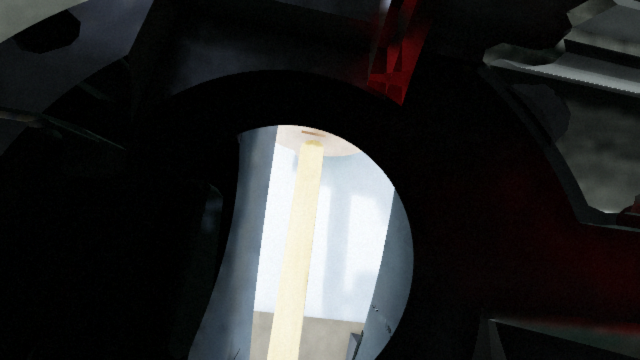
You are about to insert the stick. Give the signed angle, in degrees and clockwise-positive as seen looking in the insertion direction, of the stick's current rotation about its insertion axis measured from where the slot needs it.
-14.9°
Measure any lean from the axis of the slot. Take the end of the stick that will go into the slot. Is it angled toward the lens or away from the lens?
Away from the lens
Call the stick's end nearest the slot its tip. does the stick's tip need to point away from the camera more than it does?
no
